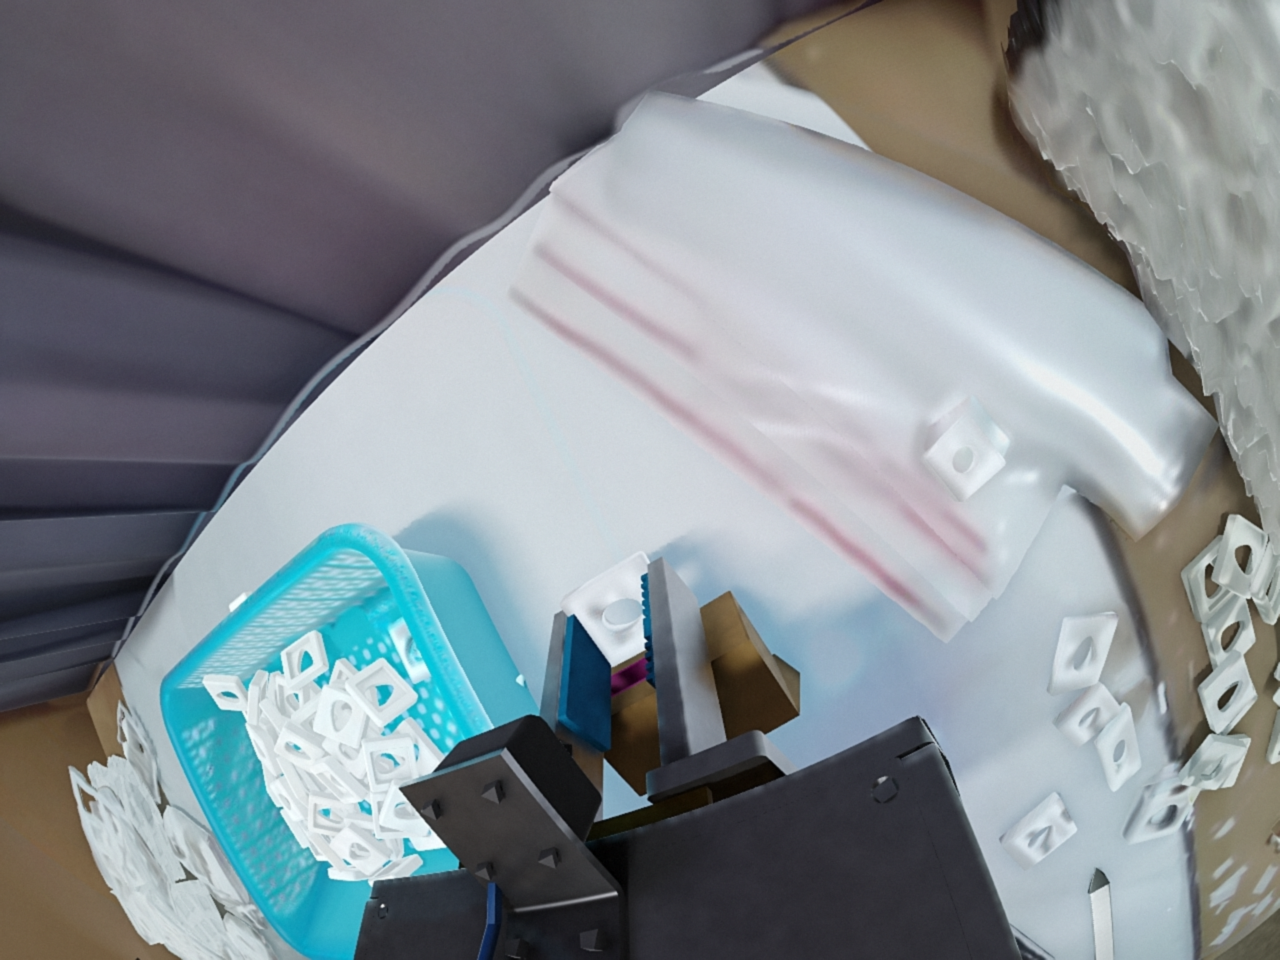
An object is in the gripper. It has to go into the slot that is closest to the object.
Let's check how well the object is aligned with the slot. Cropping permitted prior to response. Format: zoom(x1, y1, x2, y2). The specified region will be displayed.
zoom(560, 530, 780, 750)
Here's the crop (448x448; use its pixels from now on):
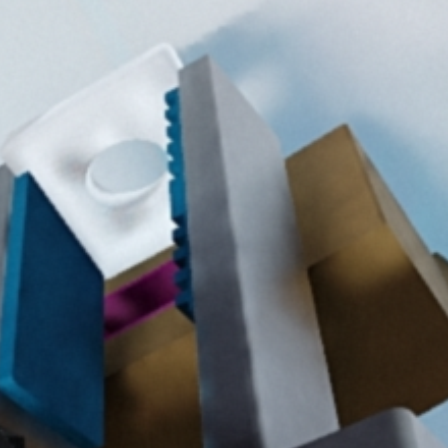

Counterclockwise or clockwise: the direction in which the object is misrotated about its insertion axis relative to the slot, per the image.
clockwise

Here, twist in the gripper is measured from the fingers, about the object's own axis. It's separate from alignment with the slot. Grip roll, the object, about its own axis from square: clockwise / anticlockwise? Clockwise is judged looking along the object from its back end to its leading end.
anticlockwise

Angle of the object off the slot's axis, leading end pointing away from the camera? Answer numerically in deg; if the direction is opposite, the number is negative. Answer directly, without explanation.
-4

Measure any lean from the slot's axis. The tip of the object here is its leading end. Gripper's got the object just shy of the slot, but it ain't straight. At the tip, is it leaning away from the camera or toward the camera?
Toward

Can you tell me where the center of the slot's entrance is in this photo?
(178, 278)

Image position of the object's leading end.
(177, 235)

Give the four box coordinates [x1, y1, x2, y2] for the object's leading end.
[101, 185, 254, 284]

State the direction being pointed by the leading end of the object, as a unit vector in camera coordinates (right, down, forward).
[0.54, 0.84, 0.10]

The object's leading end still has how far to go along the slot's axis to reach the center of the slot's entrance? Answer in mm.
6 mm

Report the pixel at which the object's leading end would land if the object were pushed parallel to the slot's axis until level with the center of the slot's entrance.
(197, 262)
